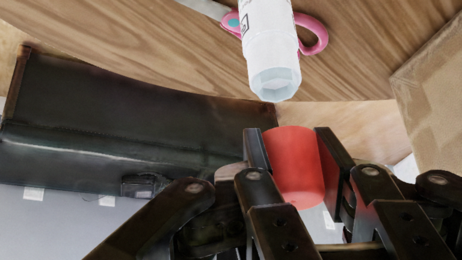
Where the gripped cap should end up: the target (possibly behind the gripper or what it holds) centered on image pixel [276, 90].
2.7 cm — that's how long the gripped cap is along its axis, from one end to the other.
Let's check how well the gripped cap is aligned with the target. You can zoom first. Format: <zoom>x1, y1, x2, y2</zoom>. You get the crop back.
<zoom>190, 50, 370, 230</zoom>
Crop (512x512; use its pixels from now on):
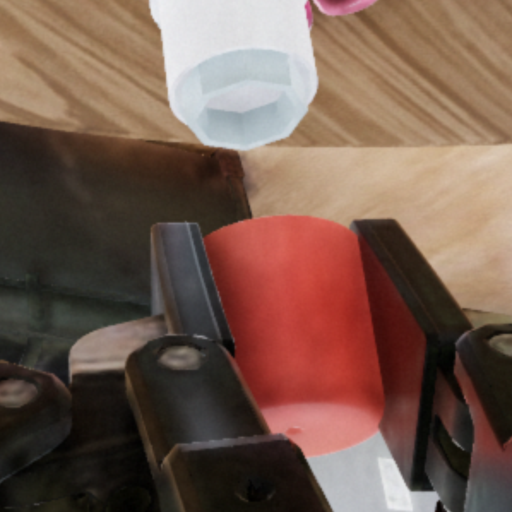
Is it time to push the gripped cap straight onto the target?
Yes. It's lined up and straight, so slide it straight on.
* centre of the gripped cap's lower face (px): (271, 259)
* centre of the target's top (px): (246, 116)
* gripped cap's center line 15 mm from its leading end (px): (283, 354)
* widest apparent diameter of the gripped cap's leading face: 182 px
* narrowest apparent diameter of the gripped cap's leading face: 84 px
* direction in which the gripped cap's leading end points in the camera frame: [-0.05, -0.87, 0.50]
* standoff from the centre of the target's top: 24 mm
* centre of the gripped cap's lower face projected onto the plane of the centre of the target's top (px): (251, 123)
